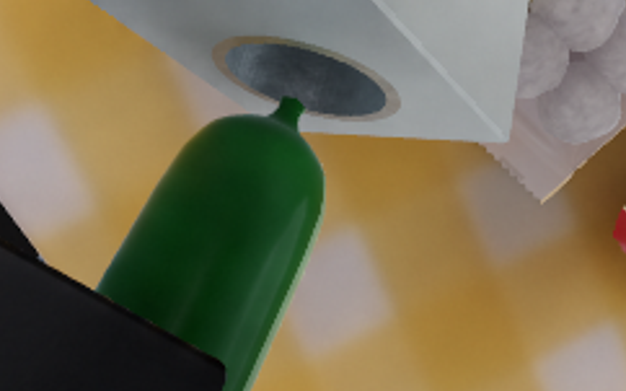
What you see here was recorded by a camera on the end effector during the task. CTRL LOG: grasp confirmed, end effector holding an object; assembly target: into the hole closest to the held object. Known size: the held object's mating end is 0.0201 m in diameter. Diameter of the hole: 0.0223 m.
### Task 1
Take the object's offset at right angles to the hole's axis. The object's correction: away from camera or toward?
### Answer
Toward the camera.
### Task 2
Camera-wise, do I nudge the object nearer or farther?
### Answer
nearer
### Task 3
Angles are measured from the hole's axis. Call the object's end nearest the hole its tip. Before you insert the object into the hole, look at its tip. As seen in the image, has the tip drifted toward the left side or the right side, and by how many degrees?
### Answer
The right side, 10.4 degrees
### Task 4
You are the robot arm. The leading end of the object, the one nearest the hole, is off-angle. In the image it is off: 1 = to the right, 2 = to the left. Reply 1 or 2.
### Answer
1
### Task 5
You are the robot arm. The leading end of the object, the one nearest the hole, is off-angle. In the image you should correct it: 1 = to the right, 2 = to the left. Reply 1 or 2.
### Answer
2
